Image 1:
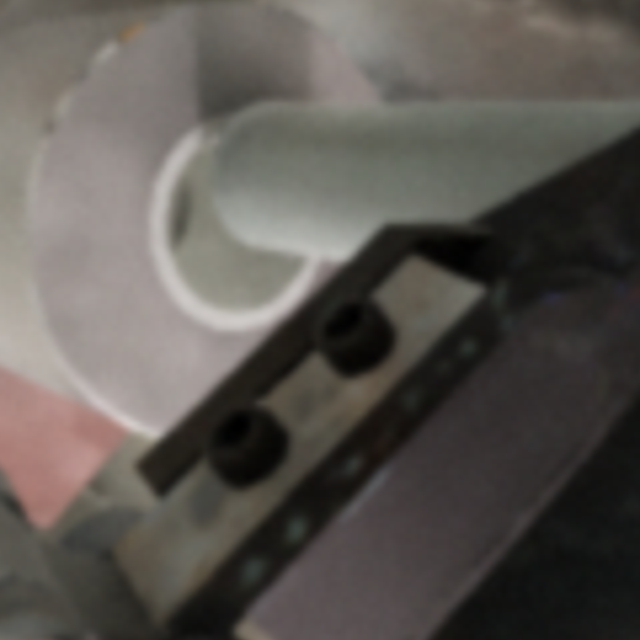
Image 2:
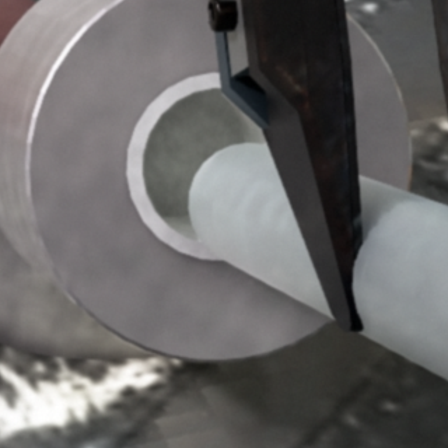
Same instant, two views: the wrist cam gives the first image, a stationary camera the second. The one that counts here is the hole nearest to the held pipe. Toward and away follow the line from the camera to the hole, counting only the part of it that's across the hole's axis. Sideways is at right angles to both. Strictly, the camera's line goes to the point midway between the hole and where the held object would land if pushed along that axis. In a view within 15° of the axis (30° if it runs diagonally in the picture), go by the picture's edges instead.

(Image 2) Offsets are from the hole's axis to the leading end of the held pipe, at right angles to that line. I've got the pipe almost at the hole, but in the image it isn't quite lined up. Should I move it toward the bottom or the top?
top
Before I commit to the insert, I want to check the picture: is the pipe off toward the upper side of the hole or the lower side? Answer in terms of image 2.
It's off toward the lower side in the picture.
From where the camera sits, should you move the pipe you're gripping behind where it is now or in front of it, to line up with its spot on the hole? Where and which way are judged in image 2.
In front
